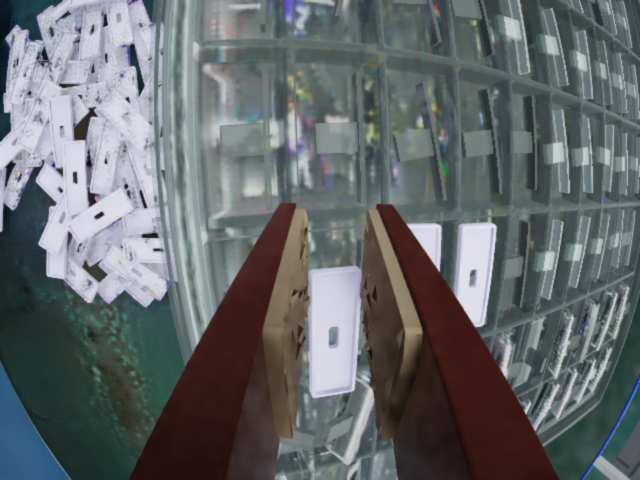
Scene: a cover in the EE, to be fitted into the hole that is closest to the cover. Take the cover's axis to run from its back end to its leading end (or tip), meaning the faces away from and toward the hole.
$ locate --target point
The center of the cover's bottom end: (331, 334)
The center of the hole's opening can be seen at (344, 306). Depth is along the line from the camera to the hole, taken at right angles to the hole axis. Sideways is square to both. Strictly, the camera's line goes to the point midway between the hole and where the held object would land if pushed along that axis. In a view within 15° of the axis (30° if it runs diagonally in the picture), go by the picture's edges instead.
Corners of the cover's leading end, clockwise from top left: (307, 269), (358, 264), (351, 384), (309, 391)
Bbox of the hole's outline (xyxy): [300, 225, 383, 376]
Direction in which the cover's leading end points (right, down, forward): [-0.25, -0.26, 0.93]
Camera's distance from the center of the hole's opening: 8.6 cm
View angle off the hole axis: 31.5 deg
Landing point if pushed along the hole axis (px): (326, 325)
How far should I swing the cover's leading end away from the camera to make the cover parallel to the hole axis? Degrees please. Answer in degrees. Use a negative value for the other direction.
1.2
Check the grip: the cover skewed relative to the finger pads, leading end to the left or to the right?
Left
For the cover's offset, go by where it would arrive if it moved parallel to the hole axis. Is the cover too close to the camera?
No.
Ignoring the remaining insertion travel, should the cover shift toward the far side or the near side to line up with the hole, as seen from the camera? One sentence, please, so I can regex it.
It should shift toward the near side.
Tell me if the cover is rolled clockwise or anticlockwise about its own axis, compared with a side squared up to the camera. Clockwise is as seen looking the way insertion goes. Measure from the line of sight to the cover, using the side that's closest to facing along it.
Clockwise
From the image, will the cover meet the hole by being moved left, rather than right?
No
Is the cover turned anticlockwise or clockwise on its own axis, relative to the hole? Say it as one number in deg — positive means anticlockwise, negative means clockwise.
-1.8
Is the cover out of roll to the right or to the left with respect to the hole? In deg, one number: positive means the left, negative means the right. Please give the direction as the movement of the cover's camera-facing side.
-1.8
